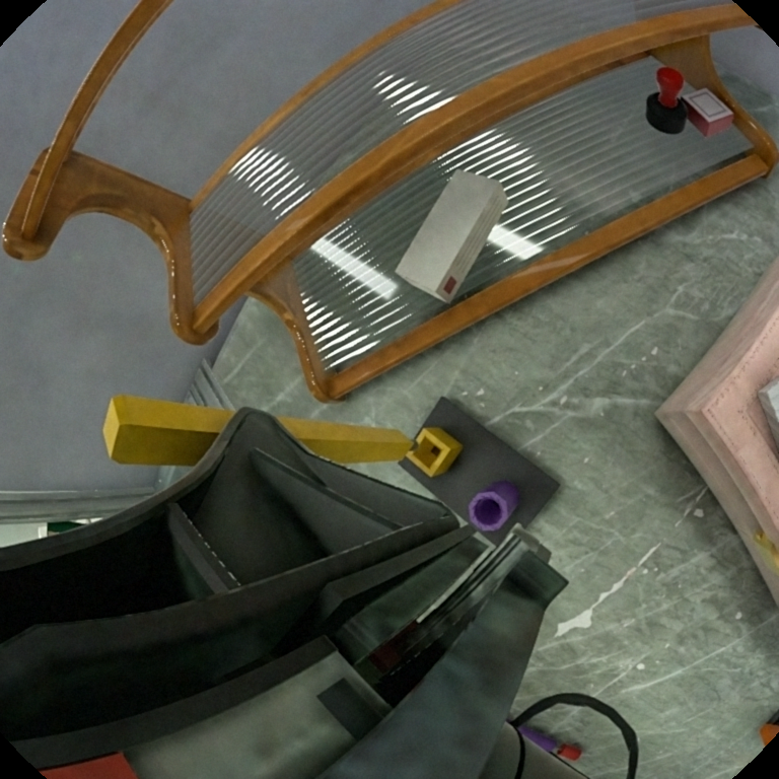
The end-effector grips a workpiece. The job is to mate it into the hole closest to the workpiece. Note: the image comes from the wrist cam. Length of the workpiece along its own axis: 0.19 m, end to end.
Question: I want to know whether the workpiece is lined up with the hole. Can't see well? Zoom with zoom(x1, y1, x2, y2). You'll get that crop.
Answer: zoom(360, 410, 470, 520)
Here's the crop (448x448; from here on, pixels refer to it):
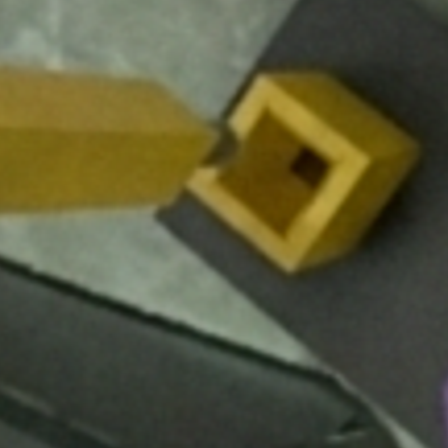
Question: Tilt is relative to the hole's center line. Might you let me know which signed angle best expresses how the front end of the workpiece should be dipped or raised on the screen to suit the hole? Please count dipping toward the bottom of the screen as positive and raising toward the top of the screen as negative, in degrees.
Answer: -4°
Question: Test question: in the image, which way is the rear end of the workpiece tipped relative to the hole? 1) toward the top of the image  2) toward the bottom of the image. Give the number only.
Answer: 1
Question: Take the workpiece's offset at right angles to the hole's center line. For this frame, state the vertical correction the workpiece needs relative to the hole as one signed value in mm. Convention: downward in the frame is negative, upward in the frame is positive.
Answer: -6.5 mm
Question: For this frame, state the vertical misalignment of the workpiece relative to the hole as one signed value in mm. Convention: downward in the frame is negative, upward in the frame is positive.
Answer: +6.5 mm
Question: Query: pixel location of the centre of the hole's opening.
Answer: (275, 173)
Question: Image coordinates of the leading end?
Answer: (224, 143)
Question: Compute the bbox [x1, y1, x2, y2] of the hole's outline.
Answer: [216, 108, 337, 238]
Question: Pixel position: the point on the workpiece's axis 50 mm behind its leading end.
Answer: (67, 141)
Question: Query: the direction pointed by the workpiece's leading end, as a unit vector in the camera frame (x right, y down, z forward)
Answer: [0.49, 0.14, 0.86]
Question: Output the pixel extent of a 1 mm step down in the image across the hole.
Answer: 5.5
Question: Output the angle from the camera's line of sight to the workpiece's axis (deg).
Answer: 25°
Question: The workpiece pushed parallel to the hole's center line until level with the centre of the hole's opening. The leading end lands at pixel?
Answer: (276, 136)
